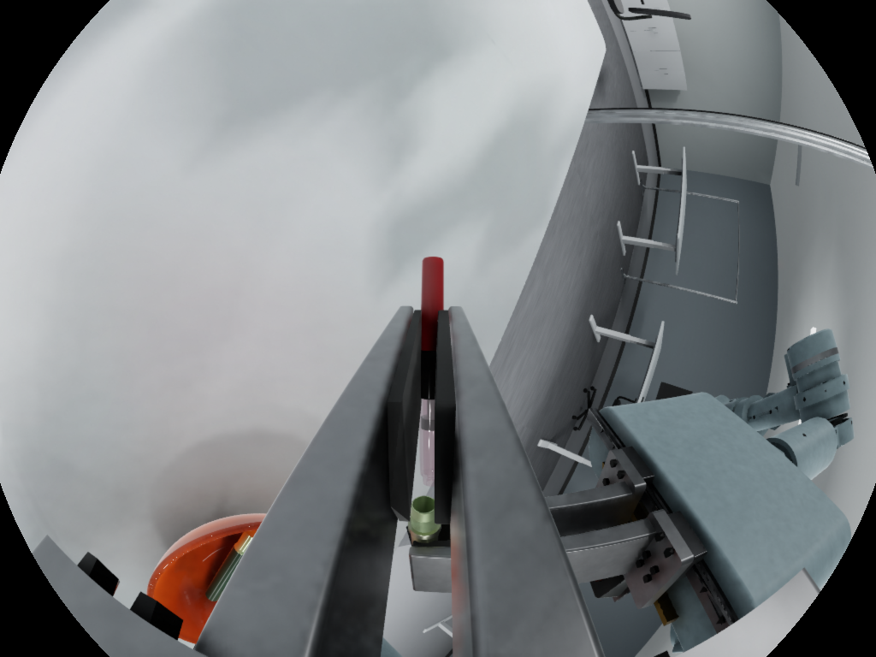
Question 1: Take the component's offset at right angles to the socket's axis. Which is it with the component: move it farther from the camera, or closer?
Move it closer to the camera, 6.8 mm.

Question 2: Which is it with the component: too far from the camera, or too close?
Too far from the camera, 6.8 mm.

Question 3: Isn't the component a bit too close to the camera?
No

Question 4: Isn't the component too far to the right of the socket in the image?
Yes

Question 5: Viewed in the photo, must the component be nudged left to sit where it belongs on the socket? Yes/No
Yes

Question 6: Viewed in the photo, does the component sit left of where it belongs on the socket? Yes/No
No

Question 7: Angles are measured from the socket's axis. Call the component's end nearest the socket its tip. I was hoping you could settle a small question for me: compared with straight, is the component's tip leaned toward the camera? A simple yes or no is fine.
Yes

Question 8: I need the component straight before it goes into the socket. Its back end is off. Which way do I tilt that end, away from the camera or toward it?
Toward the camera.

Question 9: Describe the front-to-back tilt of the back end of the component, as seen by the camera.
Leaning away from the camera
